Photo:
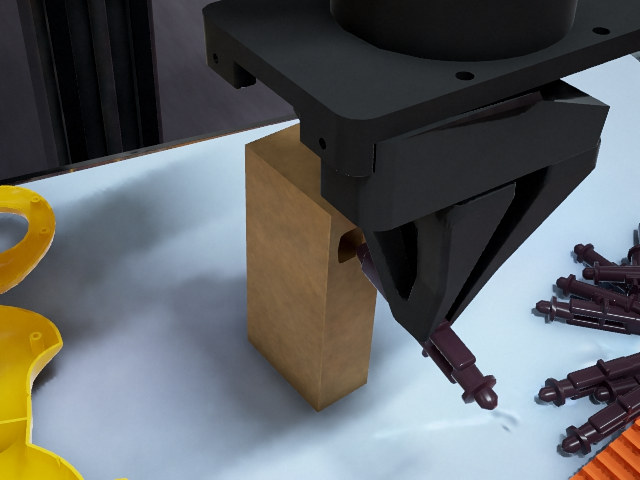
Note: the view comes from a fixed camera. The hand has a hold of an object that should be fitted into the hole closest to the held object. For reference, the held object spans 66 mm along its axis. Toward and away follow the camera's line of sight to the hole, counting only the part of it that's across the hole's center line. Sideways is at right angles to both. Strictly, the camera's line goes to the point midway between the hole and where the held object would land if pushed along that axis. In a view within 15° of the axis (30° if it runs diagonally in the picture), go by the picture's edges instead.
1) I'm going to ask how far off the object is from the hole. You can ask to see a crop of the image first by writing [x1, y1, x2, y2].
[310, 190, 410, 290]
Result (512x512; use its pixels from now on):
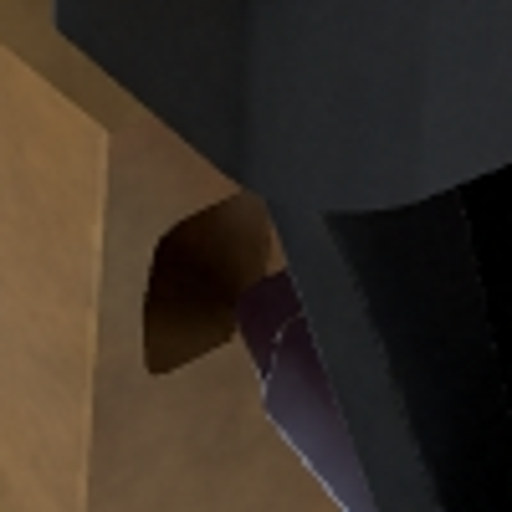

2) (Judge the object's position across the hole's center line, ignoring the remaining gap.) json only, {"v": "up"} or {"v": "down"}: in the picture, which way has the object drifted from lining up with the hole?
{"v": "up"}

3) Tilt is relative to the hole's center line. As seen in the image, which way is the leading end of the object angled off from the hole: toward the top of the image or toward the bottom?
top

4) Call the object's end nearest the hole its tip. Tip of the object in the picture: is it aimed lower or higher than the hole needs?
higher

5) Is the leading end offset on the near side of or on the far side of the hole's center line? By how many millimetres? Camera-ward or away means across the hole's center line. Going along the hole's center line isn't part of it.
0.9 mm to the near side

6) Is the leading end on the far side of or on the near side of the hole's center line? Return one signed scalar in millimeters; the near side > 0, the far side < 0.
0.9
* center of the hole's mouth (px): (207, 281)
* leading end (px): (268, 296)
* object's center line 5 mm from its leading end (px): (314, 352)
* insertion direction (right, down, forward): [-0.62, -0.53, 0.58]
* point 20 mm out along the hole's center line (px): (419, 459)
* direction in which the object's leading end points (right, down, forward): [-0.54, -0.67, 0.51]
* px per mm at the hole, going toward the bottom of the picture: 16.0
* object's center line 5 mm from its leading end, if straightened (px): (321, 340)
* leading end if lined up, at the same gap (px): (256, 323)
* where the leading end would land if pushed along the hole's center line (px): (218, 255)
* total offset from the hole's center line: 1.9 mm
